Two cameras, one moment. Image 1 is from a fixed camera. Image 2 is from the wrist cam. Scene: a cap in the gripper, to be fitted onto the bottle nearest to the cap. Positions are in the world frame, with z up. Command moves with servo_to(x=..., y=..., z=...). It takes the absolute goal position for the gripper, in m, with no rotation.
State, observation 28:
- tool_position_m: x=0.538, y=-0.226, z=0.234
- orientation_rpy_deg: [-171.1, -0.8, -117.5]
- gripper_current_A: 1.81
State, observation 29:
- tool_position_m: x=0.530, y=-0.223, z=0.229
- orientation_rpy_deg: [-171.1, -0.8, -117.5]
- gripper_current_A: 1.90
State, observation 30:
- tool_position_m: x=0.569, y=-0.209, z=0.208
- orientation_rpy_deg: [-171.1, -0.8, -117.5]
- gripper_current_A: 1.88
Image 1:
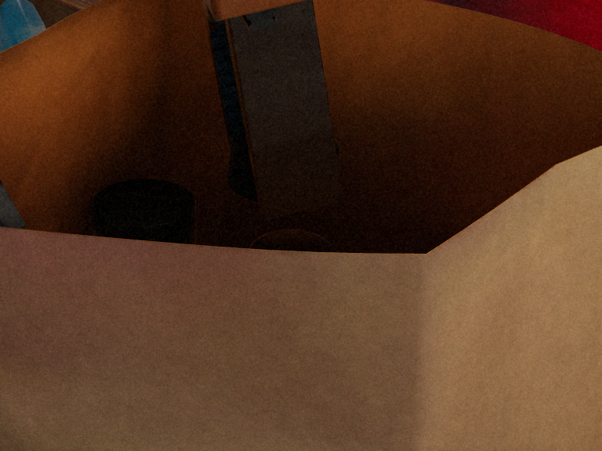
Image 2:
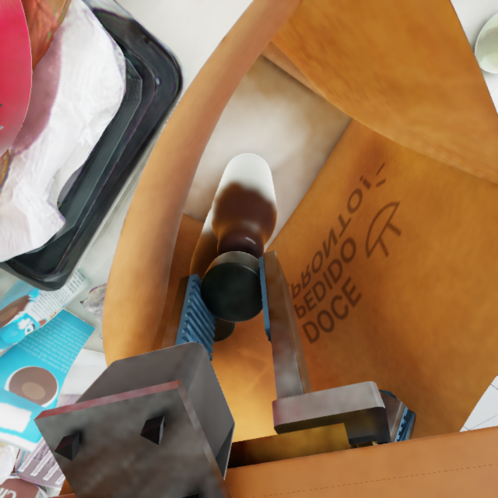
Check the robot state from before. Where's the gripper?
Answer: x=0.569, y=-0.209, z=0.208

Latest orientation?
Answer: [-171.1, -0.8, -117.5]

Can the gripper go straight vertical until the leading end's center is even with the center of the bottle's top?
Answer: servo_to(x=0.569, y=-0.209, z=0.190)

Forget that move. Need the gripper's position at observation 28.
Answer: x=0.538, y=-0.226, z=0.234
